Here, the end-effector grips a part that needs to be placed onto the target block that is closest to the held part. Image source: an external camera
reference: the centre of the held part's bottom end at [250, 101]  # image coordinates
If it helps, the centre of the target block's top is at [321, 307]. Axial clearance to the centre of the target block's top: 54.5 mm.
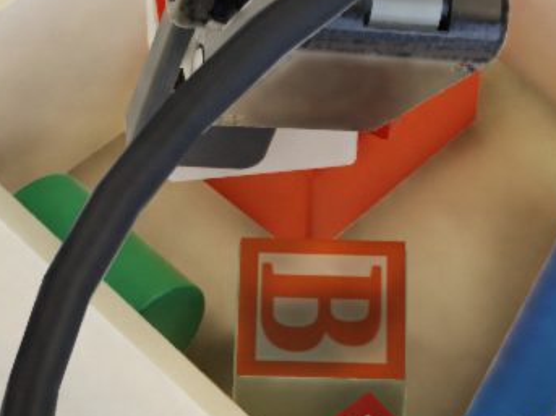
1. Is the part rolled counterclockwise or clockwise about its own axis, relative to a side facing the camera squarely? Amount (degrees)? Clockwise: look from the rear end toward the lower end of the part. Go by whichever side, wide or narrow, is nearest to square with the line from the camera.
counterclockwise, 7°
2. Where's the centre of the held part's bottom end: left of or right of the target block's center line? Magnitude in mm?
left, 13 mm
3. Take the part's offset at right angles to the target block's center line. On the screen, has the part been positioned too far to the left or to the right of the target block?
It has been positioned too far to the left.
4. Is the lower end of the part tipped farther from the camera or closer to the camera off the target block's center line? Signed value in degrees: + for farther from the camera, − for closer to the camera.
+1
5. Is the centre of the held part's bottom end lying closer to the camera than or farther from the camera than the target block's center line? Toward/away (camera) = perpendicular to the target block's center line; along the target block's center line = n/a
farther
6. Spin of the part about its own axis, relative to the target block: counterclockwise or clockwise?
counterclockwise
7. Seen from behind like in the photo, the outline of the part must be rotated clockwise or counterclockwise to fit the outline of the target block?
clockwise
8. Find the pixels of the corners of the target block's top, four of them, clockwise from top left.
[238, 234], [408, 239], [408, 382], [232, 377]
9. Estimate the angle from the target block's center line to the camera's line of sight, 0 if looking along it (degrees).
34°
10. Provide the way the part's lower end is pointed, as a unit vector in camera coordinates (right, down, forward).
[0.00, 0.55, 0.84]
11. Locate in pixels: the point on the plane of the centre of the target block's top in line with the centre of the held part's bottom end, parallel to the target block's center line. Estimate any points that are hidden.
[248, 290]
